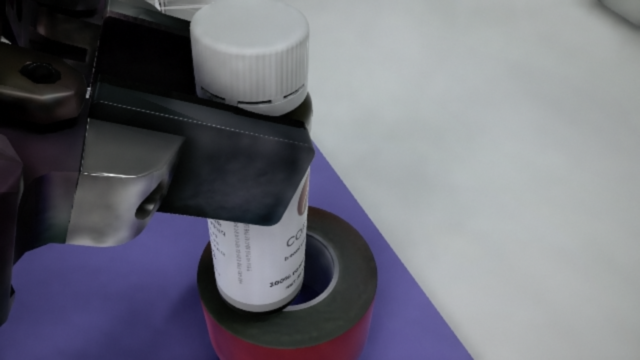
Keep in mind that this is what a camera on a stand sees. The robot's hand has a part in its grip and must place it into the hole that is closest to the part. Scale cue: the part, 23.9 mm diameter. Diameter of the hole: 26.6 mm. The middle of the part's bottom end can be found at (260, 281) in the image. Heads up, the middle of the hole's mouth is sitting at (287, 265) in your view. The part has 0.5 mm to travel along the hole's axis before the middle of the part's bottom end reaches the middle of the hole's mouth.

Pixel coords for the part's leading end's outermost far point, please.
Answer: (259, 248)

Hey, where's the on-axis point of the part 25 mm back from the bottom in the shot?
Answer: (258, 222)

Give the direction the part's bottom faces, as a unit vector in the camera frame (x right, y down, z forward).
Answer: [-0.06, 0.72, 0.69]

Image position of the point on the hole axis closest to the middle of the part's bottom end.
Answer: (287, 264)

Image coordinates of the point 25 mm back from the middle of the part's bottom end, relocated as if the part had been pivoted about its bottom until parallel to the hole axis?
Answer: (256, 221)

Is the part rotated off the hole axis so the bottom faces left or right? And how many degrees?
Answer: 1° left

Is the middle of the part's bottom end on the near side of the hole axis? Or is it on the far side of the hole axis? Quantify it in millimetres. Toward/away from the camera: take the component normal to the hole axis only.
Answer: 5.5 mm to the near side

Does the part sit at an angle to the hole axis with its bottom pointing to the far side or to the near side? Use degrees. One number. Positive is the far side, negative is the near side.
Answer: 1

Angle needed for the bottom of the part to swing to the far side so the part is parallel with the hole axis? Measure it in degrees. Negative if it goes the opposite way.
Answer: -1
